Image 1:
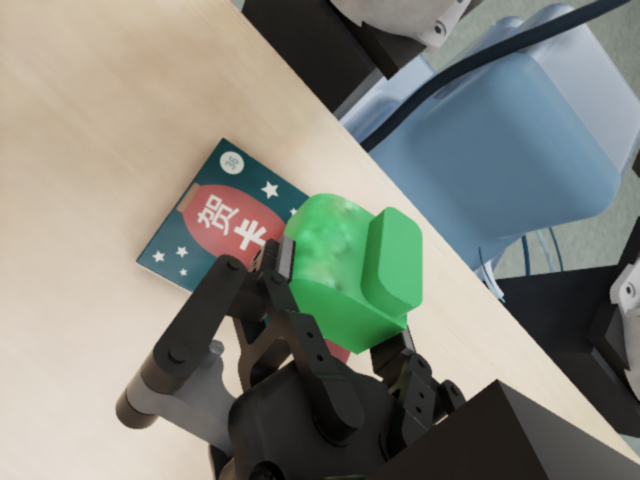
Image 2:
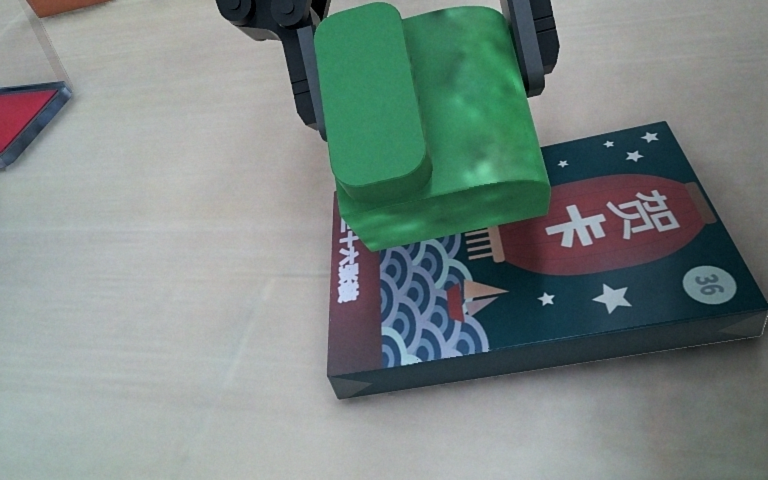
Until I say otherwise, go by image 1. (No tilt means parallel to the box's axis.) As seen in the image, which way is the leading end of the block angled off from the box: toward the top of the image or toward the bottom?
bottom
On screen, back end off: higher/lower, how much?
Higher, 16°
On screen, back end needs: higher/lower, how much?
Lower, 16°
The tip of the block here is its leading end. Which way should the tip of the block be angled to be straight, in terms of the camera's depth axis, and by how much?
Away from the camera, 18°
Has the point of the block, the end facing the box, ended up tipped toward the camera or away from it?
Toward the camera
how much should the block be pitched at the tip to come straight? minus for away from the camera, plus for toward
-18°
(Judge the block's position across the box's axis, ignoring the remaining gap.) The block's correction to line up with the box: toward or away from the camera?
Toward
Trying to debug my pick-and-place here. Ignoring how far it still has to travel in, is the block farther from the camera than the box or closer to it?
Farther
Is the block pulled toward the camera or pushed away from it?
pushed
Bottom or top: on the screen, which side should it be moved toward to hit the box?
top
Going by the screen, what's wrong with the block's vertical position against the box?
It's low
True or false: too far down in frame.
True
